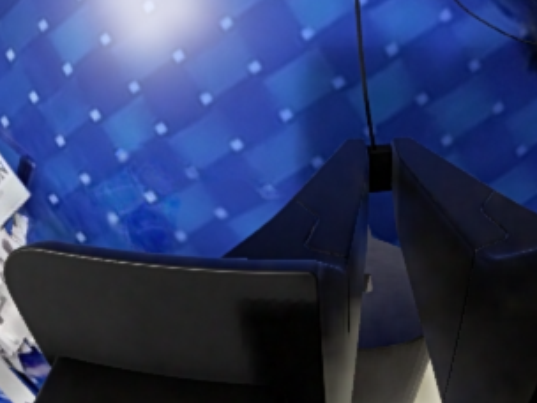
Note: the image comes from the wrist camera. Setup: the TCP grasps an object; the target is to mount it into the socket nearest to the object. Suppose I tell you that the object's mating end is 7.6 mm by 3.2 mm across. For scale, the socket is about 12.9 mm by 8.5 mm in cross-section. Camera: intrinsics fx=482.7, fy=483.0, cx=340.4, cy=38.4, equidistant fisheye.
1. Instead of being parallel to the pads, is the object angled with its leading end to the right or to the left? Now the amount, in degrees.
0 degrees
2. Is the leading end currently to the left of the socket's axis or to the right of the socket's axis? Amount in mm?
3 mm right
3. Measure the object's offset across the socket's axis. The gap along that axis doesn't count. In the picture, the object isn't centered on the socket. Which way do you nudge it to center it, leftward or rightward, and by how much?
Leftward, 3 mm
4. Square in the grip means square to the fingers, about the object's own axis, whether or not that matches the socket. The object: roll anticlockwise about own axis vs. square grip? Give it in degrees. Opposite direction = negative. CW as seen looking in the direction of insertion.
+5
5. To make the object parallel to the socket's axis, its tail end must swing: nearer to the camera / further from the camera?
Further
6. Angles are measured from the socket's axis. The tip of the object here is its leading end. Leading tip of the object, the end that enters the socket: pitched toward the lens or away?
Away
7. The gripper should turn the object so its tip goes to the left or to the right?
So the tip goes to the left.
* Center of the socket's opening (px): [345, 280]
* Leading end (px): [377, 189]
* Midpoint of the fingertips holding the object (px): [373, 160]
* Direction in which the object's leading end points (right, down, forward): [0.02, 0.95, 0.32]
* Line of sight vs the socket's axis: 56 degrees
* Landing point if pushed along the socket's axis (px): [358, 281]
